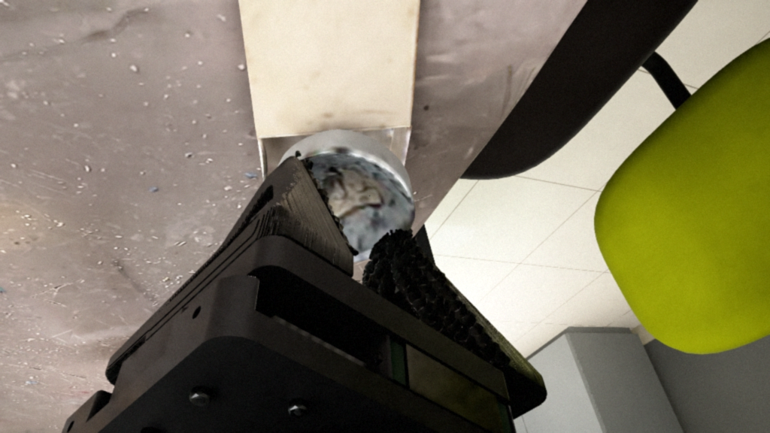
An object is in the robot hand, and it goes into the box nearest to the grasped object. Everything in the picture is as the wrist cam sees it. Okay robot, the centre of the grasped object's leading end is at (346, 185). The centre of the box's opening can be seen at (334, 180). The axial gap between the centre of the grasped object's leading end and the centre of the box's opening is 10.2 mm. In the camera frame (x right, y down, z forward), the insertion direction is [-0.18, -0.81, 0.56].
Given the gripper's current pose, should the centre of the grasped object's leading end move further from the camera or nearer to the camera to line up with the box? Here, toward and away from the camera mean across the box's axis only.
Further
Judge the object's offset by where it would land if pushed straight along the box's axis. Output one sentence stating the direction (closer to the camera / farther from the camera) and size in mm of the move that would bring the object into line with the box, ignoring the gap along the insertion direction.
Move it 8.5 mm farther from the camera.
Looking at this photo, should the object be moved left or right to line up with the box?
It should be moved left.
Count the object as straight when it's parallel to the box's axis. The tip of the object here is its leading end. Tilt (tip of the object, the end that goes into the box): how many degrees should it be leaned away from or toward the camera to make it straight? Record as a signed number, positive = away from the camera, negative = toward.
-11°
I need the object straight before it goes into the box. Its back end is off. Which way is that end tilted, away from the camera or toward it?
Toward the camera.
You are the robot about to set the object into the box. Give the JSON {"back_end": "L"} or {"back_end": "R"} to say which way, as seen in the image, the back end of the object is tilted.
{"back_end": "L"}
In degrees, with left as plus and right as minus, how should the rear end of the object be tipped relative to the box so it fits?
-12°
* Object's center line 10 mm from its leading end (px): (343, 205)
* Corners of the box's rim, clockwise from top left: (261, 137), (407, 127), (392, 214), (271, 225)
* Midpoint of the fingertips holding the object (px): (339, 205)
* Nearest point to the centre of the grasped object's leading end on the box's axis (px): (338, 201)
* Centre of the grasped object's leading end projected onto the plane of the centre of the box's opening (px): (342, 163)
